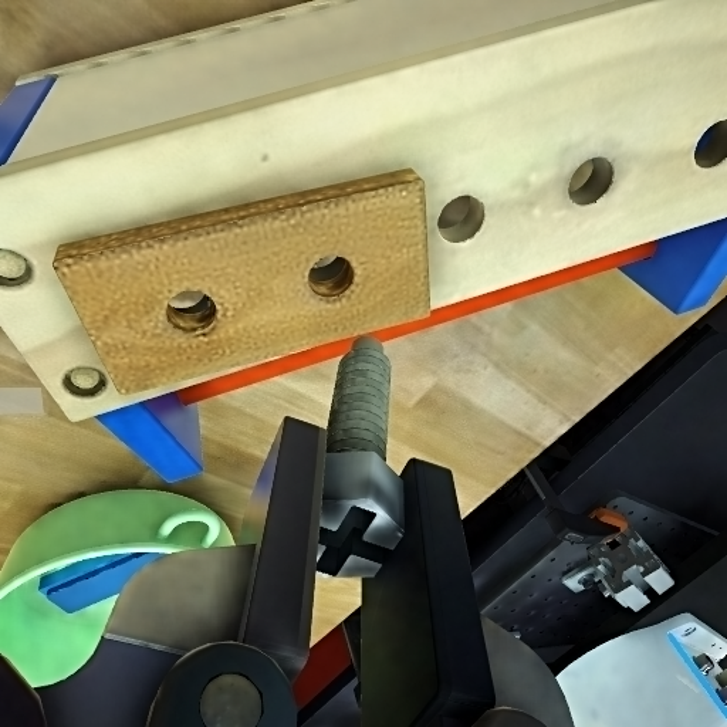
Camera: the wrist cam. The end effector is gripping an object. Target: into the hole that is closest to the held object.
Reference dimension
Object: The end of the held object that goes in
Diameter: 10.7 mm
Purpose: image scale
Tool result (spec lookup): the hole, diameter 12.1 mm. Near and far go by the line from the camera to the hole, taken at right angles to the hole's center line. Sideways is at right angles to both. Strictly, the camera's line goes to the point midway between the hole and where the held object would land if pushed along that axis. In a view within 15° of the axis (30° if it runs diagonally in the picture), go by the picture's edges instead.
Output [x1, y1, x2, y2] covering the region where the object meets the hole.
[190, 130, 500, 440]
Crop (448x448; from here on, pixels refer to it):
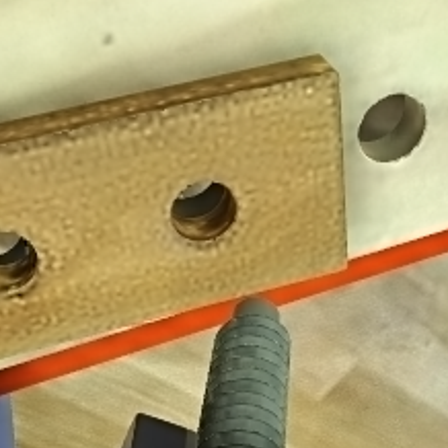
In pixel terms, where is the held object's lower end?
[256, 315]
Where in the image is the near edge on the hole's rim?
[191, 185]
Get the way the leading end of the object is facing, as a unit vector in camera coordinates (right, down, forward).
[0.07, -0.57, 0.82]
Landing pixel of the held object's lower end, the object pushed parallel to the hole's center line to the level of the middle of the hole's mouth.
[206, 210]
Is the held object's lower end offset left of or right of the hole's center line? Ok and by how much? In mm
0 mm
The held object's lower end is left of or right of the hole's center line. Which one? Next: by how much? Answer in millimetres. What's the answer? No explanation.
0 mm
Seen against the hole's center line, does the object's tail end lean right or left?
Left
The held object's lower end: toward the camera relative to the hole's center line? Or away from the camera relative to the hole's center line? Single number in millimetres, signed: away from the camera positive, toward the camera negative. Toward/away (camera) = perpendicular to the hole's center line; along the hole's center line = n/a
0
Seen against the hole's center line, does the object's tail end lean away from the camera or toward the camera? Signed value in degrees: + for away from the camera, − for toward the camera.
-10
